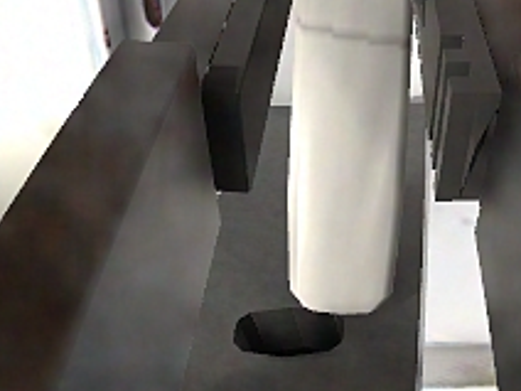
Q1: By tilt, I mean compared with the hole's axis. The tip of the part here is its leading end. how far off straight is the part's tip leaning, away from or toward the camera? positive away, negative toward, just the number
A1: -12°
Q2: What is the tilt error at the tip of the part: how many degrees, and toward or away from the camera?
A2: 12° toward the camera
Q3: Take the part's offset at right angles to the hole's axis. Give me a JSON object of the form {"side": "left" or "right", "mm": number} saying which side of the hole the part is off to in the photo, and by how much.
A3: {"side": "right", "mm": 11.3}
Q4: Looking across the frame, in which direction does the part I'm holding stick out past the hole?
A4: To the right.
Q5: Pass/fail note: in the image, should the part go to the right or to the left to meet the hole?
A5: To the left
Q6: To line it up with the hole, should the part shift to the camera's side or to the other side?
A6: the other side
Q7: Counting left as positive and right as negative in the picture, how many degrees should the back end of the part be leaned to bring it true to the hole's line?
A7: 13°
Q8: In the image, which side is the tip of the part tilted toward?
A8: Left
